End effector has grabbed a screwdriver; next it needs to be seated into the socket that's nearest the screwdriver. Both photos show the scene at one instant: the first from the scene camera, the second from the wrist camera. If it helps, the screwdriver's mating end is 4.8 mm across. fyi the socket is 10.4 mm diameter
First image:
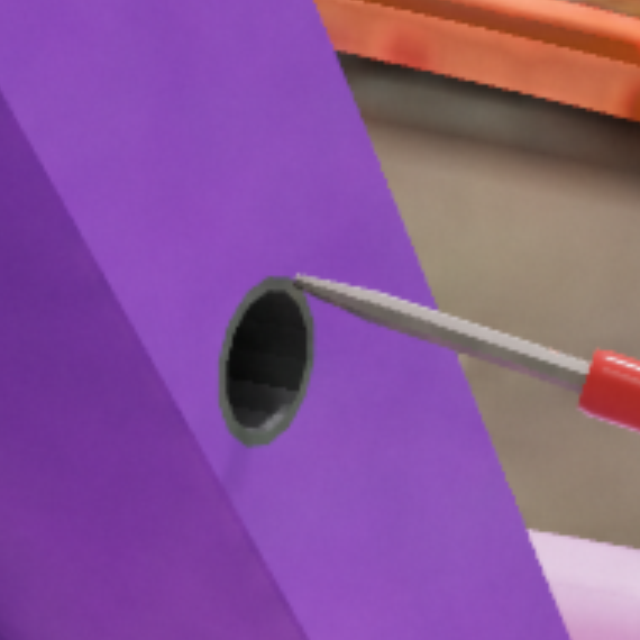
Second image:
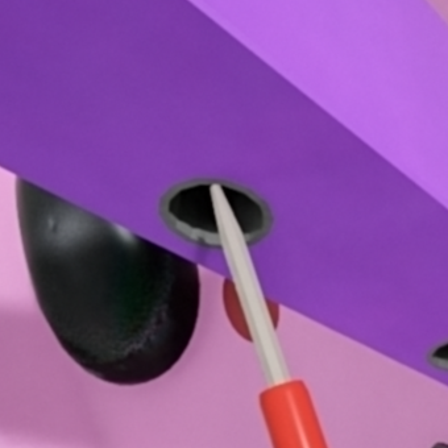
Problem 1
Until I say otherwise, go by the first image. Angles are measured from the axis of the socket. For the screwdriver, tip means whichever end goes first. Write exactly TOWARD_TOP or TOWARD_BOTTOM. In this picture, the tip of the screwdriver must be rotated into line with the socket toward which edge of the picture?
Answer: TOWARD_BOTTOM
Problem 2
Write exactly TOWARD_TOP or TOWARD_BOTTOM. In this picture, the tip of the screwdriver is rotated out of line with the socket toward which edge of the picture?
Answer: TOWARD_TOP
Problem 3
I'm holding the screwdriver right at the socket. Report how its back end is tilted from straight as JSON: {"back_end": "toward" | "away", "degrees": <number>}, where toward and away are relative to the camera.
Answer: {"back_end": "away", "degrees": 20}
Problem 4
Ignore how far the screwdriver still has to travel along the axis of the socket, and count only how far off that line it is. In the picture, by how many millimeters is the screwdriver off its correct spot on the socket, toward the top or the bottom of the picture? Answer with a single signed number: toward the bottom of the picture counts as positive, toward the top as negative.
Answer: -6.0 mm
